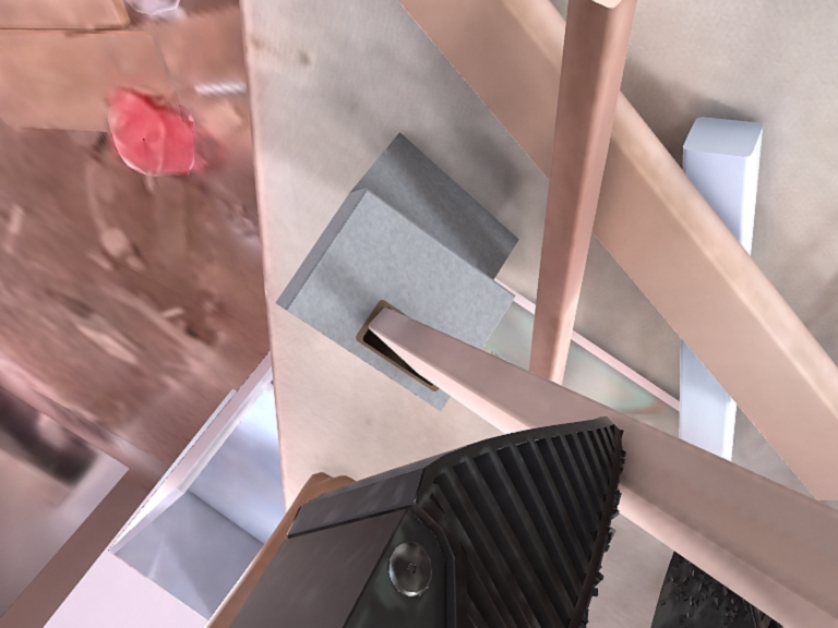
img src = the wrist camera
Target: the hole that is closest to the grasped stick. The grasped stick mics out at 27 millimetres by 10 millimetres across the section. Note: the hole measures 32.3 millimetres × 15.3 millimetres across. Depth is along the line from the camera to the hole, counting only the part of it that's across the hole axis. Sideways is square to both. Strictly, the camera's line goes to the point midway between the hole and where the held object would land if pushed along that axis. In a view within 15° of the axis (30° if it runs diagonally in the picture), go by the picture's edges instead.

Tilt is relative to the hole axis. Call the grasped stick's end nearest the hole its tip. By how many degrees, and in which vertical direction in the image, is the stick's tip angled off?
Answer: 2° up

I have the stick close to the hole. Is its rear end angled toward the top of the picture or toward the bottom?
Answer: Bottom

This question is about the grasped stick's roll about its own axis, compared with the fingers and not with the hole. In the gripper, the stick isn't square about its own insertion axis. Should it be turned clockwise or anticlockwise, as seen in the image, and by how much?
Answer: clockwise, 2°

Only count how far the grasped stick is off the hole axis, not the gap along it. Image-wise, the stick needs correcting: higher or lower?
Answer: Lower

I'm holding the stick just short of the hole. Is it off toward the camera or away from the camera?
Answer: It's off toward the camera.

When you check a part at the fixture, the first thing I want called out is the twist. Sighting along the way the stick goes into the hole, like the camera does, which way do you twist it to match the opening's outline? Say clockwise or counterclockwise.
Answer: counterclockwise

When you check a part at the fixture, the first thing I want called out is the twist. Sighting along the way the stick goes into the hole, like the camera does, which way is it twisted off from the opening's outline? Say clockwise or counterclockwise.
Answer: clockwise
